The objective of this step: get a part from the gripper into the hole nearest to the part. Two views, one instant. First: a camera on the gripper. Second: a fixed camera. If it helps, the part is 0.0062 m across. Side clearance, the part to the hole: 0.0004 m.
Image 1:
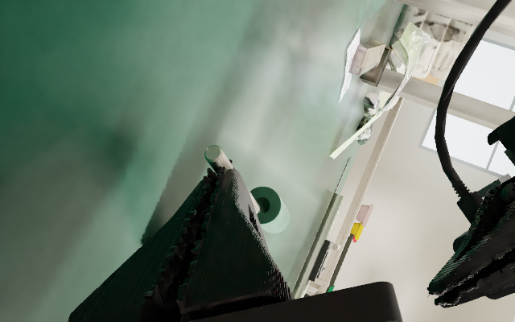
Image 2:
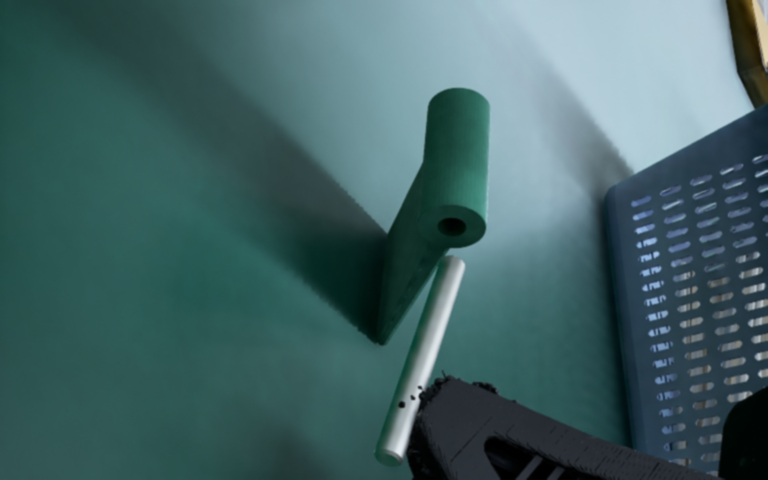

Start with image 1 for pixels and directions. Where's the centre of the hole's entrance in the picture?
[262, 204]
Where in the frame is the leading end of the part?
[252, 209]
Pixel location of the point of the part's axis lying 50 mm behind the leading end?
[217, 159]
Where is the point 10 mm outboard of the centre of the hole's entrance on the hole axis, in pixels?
[258, 201]
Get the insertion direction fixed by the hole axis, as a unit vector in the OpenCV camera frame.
[0.16, 0.24, 0.96]
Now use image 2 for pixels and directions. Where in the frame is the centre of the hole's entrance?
[451, 227]
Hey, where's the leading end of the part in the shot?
[453, 262]
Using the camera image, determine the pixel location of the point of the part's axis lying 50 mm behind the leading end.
[394, 439]
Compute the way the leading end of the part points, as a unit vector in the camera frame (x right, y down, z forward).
[0.28, -0.72, 0.64]
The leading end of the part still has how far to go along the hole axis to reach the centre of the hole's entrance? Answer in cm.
0.75 cm
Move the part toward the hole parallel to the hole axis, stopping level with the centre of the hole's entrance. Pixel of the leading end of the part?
[454, 237]
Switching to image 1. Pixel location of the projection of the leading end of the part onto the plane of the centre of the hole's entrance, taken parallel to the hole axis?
[255, 211]
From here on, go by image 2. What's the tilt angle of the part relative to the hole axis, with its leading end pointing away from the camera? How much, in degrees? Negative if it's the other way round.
2.8
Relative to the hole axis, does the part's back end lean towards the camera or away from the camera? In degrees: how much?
towards, 2.8°
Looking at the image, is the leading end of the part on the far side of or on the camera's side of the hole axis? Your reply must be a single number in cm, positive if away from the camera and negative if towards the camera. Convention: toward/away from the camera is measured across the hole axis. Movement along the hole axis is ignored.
0.40
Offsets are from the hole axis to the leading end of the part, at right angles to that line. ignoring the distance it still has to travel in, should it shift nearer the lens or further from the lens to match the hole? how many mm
nearer the lens, 4.0 mm
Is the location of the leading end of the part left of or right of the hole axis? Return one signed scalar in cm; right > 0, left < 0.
0.08
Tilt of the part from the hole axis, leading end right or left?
right
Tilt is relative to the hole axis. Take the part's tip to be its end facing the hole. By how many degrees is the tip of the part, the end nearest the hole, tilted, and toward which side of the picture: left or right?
11.4° to the right
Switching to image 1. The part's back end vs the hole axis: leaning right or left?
left
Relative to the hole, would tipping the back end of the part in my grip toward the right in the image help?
Yes
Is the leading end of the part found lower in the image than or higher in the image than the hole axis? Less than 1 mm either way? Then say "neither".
lower
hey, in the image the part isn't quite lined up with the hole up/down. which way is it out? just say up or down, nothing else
down
